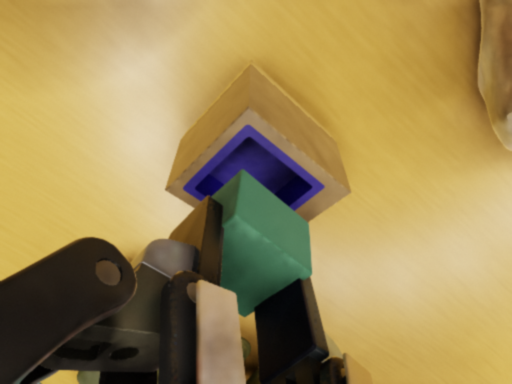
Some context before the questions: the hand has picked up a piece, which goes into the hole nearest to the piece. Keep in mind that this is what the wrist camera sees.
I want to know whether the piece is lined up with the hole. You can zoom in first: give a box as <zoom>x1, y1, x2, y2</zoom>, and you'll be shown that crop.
<zoom>90, 40, 370, 320</zoom>
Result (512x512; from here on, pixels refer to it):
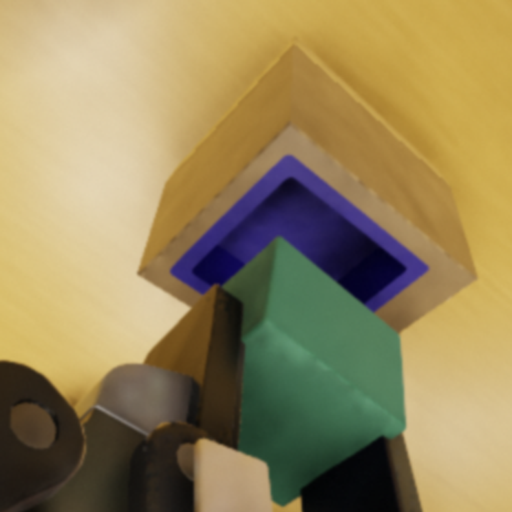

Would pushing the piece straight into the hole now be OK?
No. Swing the piece's rear end 5° away from the viewer, pivoting on its leading end. Shift the piece 2 mm to the right. Then guide it straight in.

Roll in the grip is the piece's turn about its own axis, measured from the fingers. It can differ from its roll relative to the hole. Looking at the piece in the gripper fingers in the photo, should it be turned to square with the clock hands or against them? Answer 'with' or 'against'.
against

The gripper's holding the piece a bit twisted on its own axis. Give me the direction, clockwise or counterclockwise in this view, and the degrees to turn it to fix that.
Counterclockwise, 2°
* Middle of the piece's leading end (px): [287, 332]
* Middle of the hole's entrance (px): [299, 271]
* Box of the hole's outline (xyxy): [187, 174, 411, 348]
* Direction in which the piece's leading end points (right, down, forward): [0.03, -0.58, 0.81]
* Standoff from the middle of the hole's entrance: 20 mm
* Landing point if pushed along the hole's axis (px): [289, 270]
